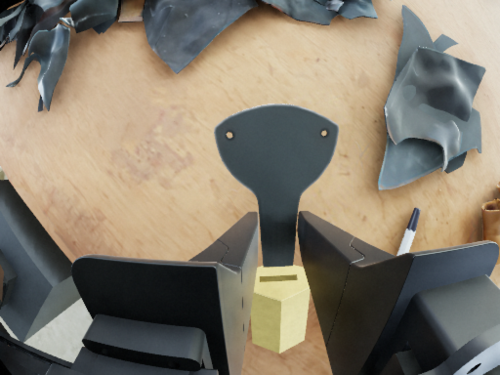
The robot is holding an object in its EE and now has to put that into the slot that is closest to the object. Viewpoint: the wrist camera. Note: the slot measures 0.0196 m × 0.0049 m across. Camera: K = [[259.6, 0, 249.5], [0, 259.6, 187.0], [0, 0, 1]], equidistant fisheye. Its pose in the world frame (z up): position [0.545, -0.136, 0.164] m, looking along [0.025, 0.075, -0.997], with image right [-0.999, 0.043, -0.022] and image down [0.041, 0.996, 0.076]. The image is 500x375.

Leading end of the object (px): [278, 266]
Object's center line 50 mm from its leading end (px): [277, 163]
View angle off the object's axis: 52°
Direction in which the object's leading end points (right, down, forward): [0.05, 0.94, 0.35]
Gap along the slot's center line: 11 mm
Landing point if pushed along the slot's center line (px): [277, 284]

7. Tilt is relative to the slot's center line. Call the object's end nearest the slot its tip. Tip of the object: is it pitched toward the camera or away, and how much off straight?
Away, 3°

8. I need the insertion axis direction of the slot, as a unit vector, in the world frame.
[0.00, 0.98, -0.22]

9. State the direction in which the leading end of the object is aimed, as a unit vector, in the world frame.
[0.00, 0.96, -0.27]

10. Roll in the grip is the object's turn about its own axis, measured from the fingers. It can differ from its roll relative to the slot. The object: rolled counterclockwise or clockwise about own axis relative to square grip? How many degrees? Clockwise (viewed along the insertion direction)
Clockwise, 1°

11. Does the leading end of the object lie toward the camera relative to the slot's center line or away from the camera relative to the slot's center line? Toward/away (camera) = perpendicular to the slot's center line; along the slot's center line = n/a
Toward

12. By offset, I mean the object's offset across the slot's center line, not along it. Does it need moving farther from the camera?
Yes.

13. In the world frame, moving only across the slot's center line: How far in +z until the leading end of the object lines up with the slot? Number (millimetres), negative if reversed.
-5

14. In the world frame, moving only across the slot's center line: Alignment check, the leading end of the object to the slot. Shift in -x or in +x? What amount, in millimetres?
-x, 1 mm
